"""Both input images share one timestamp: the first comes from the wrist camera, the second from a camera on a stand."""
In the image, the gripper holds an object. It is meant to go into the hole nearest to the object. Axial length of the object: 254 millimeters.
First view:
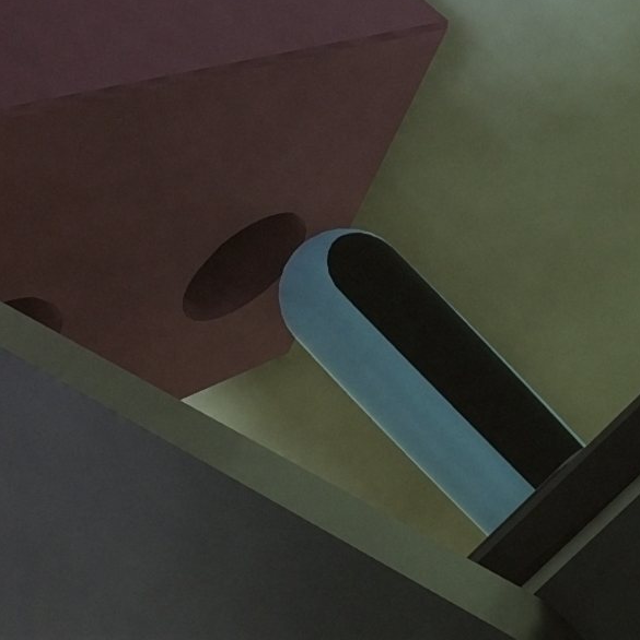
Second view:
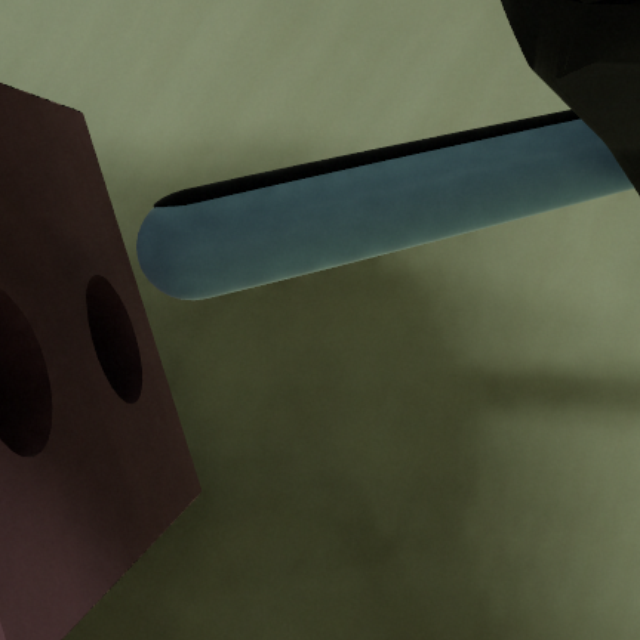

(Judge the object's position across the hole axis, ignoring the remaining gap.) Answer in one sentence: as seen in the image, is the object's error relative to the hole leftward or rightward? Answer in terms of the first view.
Its error is rightward.

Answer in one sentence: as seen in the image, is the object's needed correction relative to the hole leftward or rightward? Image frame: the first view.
Its needed correction is leftward.

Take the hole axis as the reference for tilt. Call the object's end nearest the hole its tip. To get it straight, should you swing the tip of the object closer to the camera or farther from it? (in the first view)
farther

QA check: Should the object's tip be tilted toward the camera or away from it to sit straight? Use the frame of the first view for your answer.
The tip should be tilted 8° away from the camera.

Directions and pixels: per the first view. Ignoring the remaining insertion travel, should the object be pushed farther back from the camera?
Yes.

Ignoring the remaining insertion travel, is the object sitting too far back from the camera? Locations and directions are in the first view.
No.

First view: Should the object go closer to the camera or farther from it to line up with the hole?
Farther
